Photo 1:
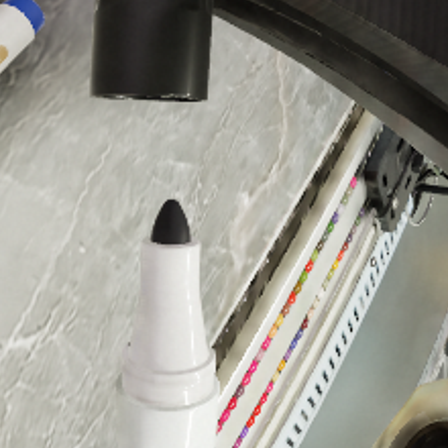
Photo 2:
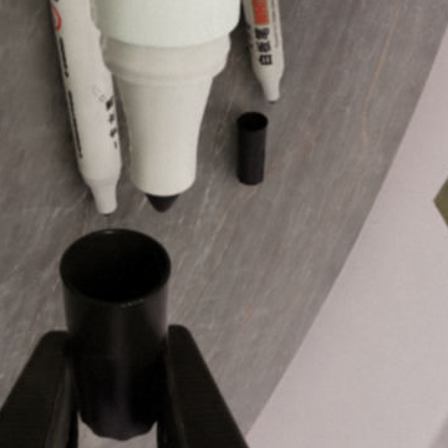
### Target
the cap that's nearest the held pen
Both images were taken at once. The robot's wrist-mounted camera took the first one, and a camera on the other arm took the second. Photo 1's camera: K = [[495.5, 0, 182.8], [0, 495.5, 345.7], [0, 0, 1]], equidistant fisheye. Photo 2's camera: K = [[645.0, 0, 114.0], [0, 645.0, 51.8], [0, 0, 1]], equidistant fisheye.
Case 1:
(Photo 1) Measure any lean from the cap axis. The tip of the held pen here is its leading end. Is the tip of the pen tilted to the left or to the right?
The tip is tilted to the left.
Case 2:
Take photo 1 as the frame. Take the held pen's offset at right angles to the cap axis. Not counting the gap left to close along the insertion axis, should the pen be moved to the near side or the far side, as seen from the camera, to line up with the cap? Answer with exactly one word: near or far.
far
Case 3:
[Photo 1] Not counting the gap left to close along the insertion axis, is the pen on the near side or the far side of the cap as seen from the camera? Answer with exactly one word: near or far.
near
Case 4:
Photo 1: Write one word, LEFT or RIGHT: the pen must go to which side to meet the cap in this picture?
LEFT
